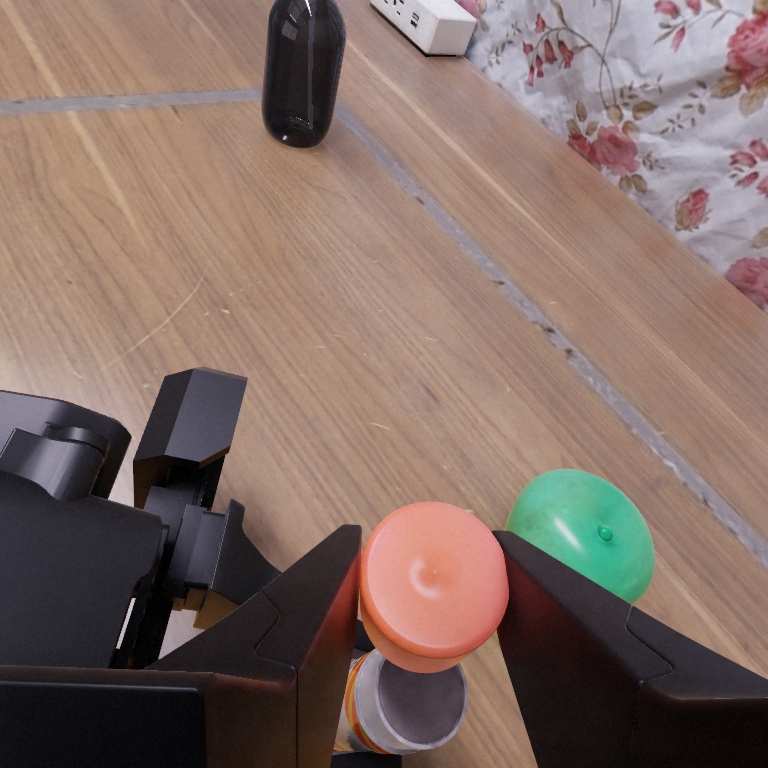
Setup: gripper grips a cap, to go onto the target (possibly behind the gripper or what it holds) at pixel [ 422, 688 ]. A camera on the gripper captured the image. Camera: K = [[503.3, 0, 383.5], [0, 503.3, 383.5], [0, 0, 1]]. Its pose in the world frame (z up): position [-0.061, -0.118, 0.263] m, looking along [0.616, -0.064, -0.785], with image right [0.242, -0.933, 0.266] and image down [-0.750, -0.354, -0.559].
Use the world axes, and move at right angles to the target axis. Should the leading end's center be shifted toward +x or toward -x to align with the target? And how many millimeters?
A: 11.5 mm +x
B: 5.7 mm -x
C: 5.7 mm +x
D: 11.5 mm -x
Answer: D

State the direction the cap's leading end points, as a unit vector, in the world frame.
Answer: [0.08, -0.23, -0.97]

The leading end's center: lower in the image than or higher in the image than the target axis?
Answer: Higher

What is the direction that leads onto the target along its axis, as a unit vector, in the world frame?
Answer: [0.00, 0.00, -1.00]

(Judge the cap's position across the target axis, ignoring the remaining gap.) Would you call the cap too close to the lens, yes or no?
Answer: Yes

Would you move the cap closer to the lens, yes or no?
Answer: No

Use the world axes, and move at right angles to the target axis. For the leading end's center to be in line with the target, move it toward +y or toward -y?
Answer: -y

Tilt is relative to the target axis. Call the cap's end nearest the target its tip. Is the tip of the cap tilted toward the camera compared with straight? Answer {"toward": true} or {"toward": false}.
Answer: {"toward": false}

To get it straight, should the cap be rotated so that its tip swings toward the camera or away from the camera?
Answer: Toward the camera
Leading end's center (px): (422, 600)
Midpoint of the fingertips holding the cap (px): (413, 551)
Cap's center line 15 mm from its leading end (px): (429, 584)
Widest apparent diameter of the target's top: 116 px
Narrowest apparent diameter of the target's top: 93 px
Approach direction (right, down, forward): [-0.27, 0.56, 0.79]
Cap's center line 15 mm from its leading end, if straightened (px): (448, 583)
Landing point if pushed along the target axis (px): (387, 624)
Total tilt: 14°
